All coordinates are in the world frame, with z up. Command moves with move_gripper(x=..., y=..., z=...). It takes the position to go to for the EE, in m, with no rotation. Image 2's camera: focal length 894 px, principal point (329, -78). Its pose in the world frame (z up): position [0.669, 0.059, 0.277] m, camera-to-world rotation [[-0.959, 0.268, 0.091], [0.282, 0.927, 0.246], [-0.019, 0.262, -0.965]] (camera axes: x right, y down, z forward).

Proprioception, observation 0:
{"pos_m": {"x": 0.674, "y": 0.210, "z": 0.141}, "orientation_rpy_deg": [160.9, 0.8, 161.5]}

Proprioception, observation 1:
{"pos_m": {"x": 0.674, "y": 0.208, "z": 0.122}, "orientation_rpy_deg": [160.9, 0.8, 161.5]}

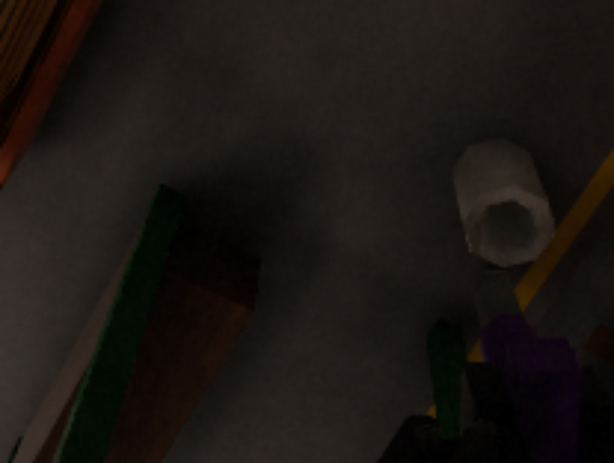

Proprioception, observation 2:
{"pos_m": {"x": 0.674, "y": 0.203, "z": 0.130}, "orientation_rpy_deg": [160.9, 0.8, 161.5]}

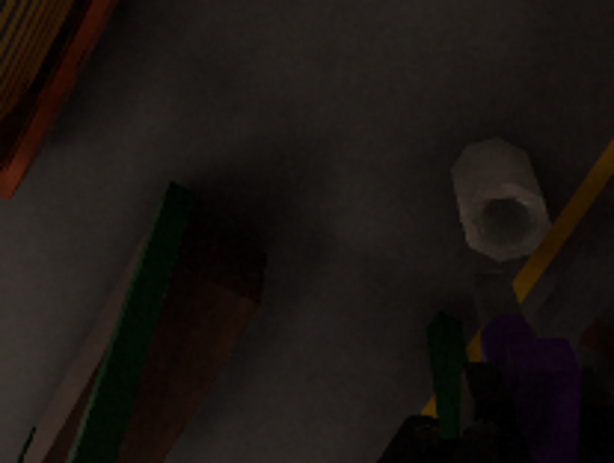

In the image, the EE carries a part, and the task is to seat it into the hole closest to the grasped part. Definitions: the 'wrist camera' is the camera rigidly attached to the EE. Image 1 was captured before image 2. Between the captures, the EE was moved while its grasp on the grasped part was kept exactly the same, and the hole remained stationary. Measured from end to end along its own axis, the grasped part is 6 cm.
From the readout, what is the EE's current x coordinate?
0.674 m
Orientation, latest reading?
[160.9, 0.8, 161.5]
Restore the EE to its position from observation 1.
move_gripper(x=0.674, y=0.208, z=0.122)
